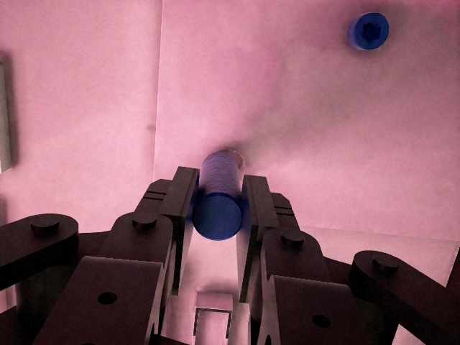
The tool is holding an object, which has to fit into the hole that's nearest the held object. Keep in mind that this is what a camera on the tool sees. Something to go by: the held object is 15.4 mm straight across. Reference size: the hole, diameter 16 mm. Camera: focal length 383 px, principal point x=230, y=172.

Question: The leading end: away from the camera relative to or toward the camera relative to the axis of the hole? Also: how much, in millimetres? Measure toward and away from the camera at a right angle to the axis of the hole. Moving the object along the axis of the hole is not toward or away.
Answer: 0 mm
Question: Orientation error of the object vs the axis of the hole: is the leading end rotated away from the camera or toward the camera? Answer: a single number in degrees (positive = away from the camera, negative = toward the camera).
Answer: 2.1
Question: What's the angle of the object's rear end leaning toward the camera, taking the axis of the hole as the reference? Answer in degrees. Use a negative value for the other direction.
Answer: 2.1
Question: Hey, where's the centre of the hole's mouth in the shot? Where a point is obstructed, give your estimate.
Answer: x=226, y=168
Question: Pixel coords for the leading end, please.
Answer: x=219, y=169
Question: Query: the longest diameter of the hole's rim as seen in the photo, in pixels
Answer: 38
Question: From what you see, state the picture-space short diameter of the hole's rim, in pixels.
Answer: 36
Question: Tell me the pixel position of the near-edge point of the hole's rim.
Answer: x=226, y=149
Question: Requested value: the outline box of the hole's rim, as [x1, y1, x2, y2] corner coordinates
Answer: [206, 149, 245, 186]
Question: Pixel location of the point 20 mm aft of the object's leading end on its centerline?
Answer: x=218, y=185
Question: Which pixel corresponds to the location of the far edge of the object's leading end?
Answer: x=219, y=187
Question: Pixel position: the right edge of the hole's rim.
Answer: x=245, y=168
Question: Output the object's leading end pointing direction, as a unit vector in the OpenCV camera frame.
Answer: [-0.02, -0.29, 0.96]
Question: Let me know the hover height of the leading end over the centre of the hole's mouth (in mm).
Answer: 4
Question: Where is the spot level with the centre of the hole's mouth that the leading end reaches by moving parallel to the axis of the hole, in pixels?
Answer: x=219, y=167
